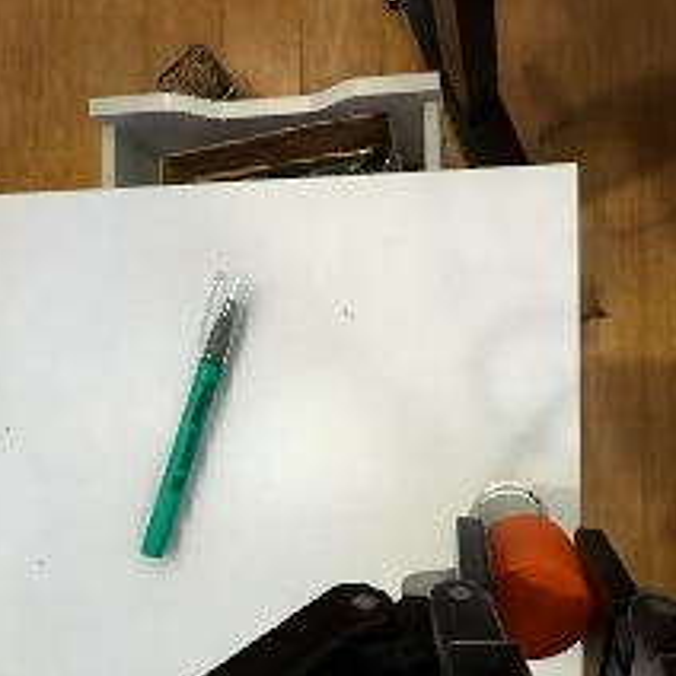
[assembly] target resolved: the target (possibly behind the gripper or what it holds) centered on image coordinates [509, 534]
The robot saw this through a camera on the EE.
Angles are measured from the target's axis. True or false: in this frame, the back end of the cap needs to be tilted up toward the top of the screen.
True
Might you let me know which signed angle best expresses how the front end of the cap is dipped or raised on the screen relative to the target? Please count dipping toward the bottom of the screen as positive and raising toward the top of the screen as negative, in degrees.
-20°
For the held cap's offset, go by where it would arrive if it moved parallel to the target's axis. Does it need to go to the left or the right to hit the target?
left
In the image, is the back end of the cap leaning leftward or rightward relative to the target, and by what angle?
Rightward, 4°
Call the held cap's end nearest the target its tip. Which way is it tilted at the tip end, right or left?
left
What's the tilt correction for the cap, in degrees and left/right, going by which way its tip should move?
4° right
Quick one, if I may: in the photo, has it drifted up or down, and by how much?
Down, 5.5 mm
